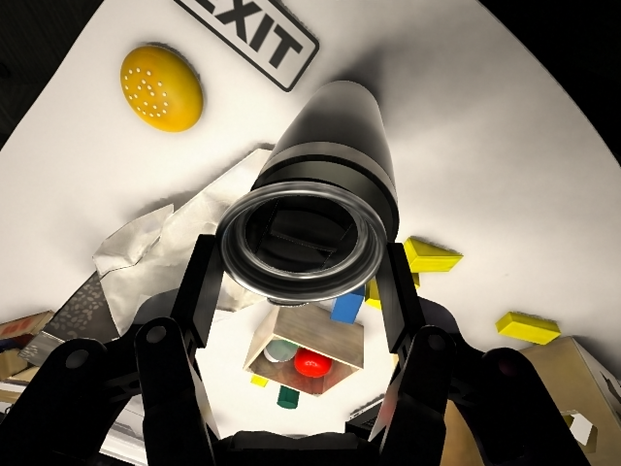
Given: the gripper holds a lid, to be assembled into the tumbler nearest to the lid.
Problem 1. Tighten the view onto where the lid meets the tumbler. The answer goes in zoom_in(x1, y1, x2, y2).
zoom_in(110, 70, 430, 390)
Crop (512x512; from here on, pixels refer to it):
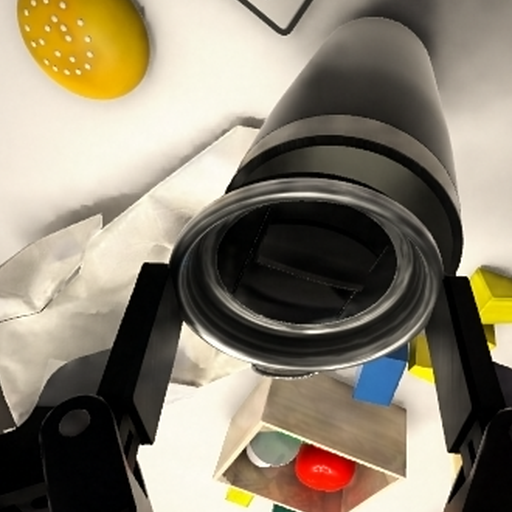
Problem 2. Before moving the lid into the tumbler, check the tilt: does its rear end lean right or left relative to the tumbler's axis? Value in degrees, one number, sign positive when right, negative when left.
+9
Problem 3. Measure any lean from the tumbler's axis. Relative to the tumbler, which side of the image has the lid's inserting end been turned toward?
Left
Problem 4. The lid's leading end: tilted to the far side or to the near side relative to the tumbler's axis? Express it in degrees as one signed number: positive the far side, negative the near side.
-3
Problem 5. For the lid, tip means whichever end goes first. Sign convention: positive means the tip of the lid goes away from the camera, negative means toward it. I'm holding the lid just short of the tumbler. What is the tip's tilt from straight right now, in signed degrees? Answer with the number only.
-3
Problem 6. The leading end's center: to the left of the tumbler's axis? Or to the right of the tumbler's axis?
Left
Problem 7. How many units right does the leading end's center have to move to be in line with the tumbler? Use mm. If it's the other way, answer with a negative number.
+7.0
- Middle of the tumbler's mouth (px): [336, 248]
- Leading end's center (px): [307, 265]
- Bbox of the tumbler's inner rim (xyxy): [227, 146, 452, 325]
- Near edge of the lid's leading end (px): [328, 169]
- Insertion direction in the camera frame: [0.15, -0.64, 0.75]
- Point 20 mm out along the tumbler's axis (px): [326, 297]
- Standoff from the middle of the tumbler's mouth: 9.3 mm
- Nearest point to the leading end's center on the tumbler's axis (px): [332, 269]
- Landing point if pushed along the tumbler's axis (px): [312, 245]
